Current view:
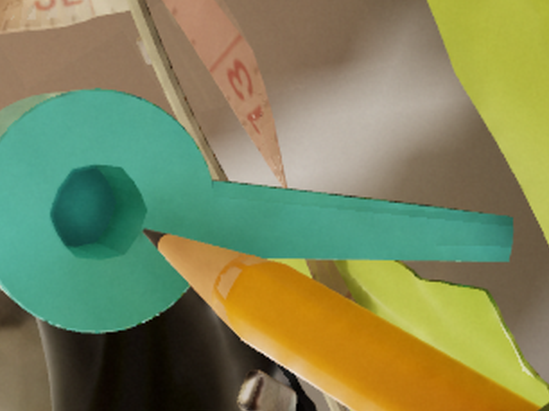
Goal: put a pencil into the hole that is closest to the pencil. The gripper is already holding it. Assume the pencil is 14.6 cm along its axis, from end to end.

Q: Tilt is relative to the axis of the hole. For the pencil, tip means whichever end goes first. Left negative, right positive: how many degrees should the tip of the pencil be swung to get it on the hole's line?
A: 20.9°

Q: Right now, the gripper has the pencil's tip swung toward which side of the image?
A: Left

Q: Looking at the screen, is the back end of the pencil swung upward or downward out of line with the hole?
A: downward
